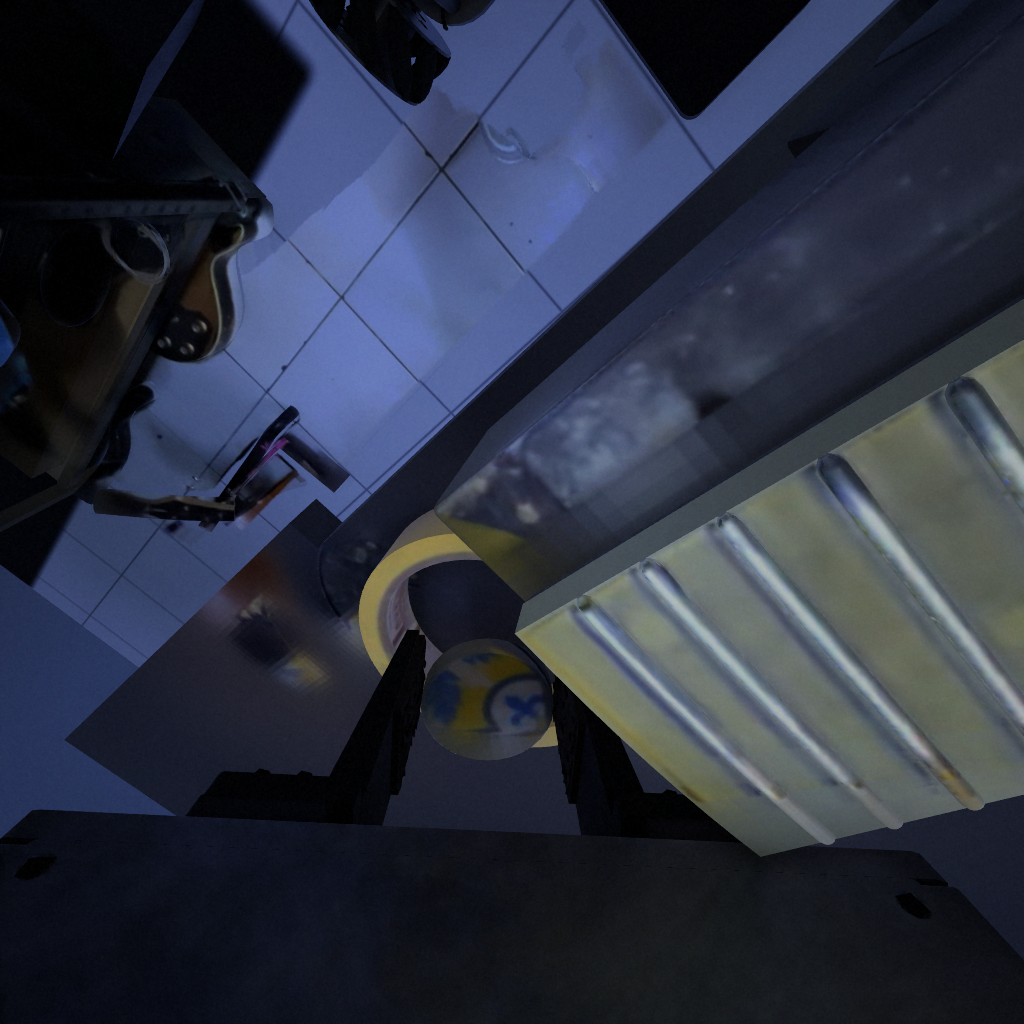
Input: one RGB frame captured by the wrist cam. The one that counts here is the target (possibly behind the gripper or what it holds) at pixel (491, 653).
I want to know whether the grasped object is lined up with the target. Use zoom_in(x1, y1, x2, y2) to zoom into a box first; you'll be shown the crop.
zoom_in(290, 490, 690, 890)
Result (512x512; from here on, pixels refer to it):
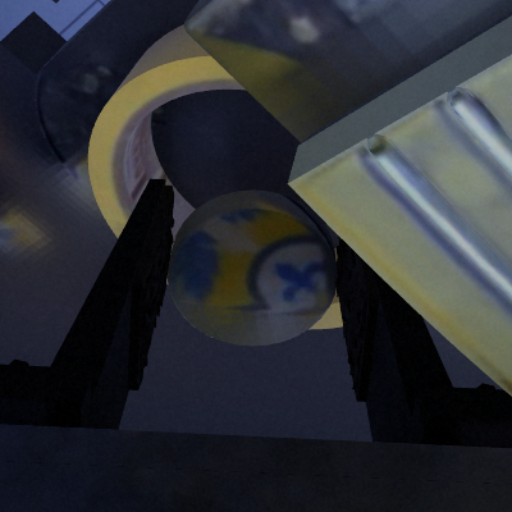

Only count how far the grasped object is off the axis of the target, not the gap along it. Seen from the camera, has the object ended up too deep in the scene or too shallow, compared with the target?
Too deep

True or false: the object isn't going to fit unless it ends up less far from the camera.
True

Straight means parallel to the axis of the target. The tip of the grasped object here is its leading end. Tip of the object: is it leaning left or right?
Left.

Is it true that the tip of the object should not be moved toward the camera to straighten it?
No

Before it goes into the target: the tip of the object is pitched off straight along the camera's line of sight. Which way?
Away from the lens

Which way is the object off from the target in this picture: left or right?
right

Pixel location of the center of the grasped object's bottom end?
(253, 254)

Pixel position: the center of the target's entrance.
(257, 209)

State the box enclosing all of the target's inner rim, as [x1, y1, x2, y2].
[121, 89, 405, 307]

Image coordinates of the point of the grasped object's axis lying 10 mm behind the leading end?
(252, 280)

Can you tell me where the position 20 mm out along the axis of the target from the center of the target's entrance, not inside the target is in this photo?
(236, 266)

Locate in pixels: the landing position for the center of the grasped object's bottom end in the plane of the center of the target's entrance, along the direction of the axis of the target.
(262, 230)
